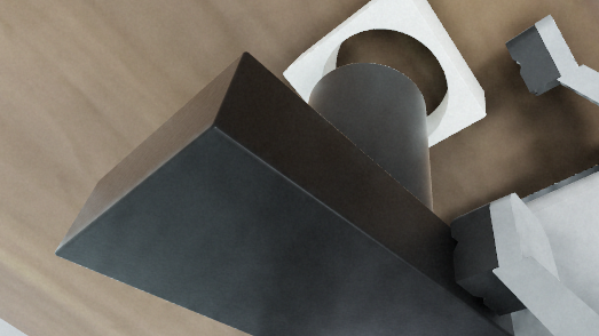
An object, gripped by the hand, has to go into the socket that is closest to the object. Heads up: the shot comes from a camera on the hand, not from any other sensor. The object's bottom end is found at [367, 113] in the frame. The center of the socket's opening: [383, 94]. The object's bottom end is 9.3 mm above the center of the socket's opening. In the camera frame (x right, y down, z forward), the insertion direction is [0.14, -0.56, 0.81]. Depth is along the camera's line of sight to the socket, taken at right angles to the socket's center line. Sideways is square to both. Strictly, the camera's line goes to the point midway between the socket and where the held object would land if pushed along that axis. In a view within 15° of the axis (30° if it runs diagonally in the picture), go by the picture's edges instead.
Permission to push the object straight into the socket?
Not yet. Tilt the object's rear end 12° left and 10° toward the camera, pivoting on its leading end. Move the object 2.4 mm right and 3.6 mm toward the camera. Then guide it straight in.
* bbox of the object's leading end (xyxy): [308, 61, 426, 155]
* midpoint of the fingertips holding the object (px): [393, 259]
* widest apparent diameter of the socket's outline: 129 px
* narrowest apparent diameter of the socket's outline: 119 px
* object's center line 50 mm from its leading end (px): [357, 249]
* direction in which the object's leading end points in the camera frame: [0.01, -0.75, 0.66]
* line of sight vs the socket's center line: 24°
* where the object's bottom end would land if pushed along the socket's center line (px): [372, 101]
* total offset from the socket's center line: 4.3 mm
